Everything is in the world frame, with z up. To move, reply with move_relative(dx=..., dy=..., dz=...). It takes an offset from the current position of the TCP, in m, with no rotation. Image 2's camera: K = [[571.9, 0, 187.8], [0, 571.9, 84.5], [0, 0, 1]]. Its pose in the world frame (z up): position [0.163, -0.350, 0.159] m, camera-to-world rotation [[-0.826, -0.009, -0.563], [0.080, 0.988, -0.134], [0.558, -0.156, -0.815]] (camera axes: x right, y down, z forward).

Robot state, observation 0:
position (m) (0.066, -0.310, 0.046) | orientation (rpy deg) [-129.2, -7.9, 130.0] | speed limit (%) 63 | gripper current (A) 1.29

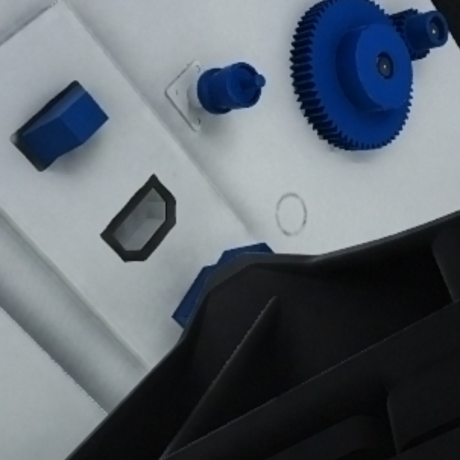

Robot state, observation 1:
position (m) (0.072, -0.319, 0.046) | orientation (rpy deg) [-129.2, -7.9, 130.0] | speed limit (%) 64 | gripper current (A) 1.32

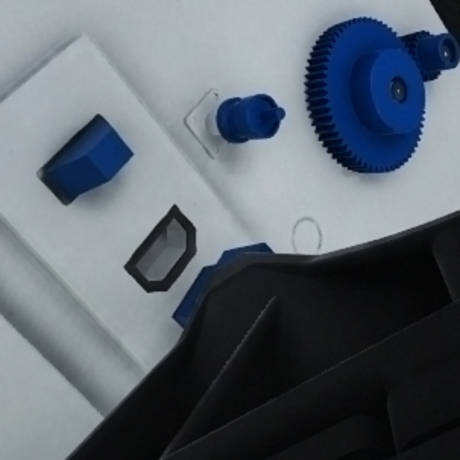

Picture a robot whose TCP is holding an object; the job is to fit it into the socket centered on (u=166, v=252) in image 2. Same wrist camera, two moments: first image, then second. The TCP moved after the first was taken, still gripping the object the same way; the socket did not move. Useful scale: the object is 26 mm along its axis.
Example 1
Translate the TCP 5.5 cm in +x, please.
move_relative(dx=0.055, dy=0.000, dz=0.000)

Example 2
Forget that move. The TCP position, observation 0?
(0.066, -0.310, 0.046)
